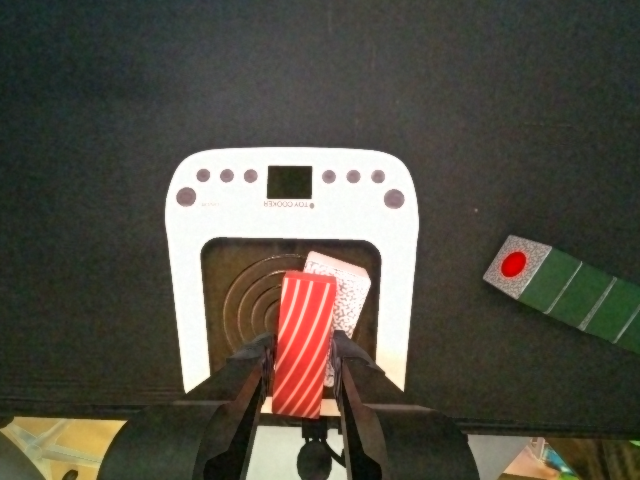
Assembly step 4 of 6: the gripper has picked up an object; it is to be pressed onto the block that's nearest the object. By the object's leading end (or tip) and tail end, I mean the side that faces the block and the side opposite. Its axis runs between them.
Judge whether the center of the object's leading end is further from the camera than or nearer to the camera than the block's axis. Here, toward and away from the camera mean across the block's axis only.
further
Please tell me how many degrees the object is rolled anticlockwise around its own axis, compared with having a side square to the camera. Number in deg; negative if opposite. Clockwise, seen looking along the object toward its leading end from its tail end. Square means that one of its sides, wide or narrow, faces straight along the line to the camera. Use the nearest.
3.3
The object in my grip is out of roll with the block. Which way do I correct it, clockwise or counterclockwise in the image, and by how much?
Clockwise, by 10.7°.
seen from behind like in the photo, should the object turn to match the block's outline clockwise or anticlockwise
clockwise
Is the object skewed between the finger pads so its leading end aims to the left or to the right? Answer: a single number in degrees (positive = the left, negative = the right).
-3.6
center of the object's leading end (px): [304, 340]
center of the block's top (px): [320, 327]
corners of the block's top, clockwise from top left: [306, 258], [373, 279], [332, 389], [271, 371]
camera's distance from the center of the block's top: 15.5 cm
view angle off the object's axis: 33.4 degrees
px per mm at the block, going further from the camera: 1.6
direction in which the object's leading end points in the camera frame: [0.04, -0.20, 0.98]
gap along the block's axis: 10.7 mm
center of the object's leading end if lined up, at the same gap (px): [319, 338]
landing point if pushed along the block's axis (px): [306, 329]
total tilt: 0.3 degrees
